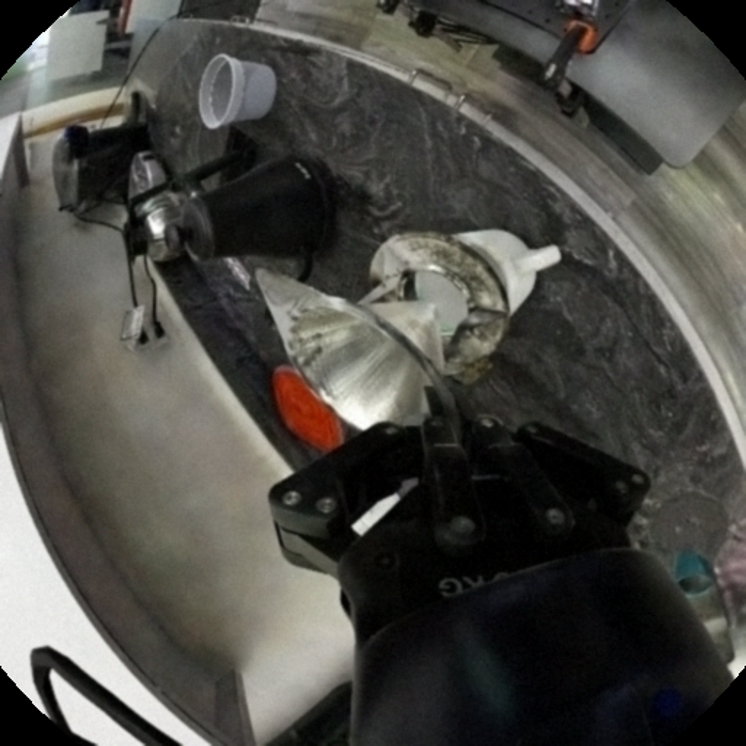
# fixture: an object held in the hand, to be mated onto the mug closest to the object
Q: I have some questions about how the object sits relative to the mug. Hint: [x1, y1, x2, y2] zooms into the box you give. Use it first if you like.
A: [260, 180, 540, 460]
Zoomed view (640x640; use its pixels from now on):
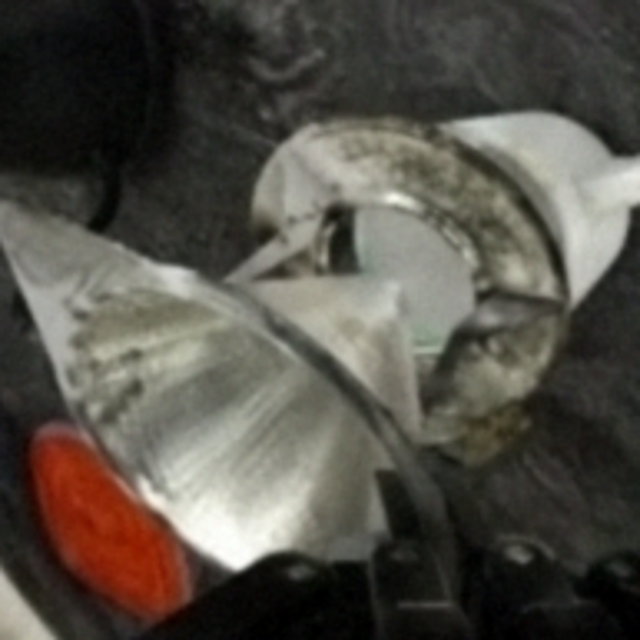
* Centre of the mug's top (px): (456, 249)
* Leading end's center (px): (400, 278)
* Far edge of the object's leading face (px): (300, 334)
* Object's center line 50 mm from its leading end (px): (310, 386)
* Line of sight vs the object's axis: 43°
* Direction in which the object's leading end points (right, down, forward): [0.56, -0.66, 0.51]
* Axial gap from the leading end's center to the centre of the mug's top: 34.3 mm
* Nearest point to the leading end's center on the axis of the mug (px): (405, 280)
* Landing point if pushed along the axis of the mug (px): (452, 248)
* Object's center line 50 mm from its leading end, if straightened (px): (295, 340)

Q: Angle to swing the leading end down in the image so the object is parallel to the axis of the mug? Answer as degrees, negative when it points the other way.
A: +13

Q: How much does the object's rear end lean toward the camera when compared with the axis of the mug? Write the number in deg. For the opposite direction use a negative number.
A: -6

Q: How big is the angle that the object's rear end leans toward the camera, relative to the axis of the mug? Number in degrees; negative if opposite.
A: -6
